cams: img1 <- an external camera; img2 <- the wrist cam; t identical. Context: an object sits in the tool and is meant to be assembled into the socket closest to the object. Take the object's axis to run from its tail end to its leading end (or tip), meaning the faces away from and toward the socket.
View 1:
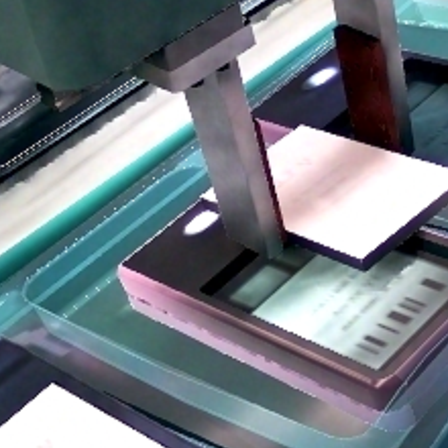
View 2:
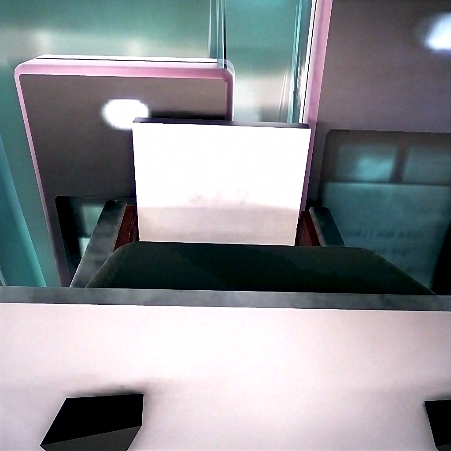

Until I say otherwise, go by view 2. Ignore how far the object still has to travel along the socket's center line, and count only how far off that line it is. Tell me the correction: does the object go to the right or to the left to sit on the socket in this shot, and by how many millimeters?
To the left, 18 millimeters
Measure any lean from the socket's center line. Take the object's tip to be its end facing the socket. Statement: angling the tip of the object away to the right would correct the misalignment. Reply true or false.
true
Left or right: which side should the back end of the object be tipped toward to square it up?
Left
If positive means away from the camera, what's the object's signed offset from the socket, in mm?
-27 mm
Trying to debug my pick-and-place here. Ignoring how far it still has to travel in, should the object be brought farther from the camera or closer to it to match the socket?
Farther
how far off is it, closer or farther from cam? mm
closer, 27 mm
